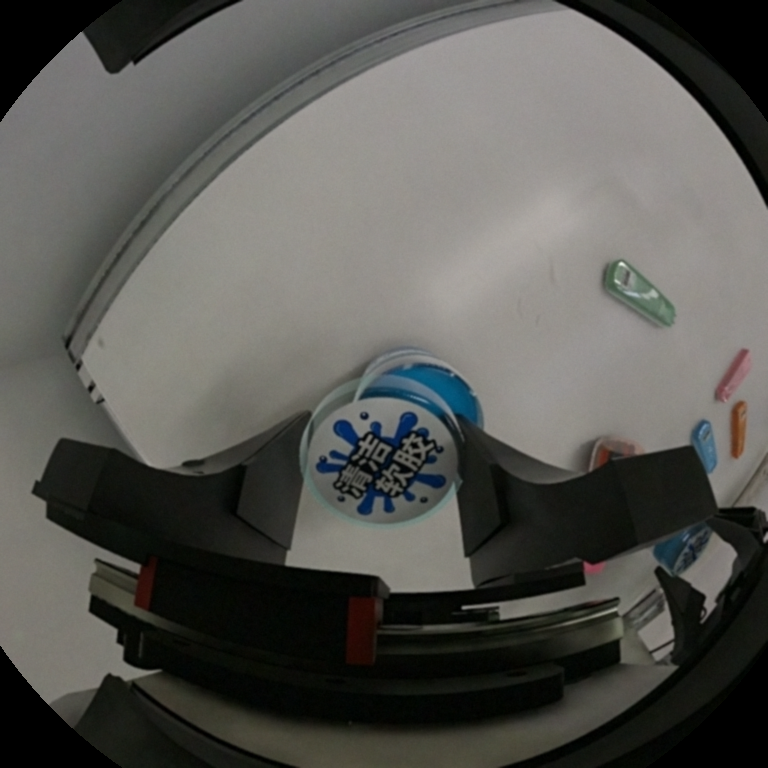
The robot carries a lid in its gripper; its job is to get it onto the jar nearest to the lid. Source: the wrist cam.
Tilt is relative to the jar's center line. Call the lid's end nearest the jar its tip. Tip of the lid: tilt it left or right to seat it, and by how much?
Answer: Left by 2°
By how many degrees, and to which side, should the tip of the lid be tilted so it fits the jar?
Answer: 2° to the left
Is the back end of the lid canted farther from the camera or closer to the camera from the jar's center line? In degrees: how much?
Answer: Farther, 5°
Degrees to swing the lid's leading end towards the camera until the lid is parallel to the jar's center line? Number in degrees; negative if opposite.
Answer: -5
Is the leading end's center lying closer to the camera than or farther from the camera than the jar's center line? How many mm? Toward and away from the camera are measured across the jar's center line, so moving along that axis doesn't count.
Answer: Farther, 0.4 mm
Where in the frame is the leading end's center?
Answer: [383, 448]
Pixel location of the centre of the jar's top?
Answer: [418, 431]
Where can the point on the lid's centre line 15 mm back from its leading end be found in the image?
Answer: [382, 467]
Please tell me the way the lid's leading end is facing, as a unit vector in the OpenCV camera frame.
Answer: [0.02, -0.30, 0.95]
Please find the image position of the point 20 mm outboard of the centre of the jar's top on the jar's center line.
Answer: [424, 449]
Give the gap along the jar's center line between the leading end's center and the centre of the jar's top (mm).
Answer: 12.1 mm
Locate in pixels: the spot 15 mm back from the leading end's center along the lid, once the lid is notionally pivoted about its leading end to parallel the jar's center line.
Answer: [383, 464]
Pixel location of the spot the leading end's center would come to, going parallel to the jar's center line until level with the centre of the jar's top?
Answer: [383, 438]
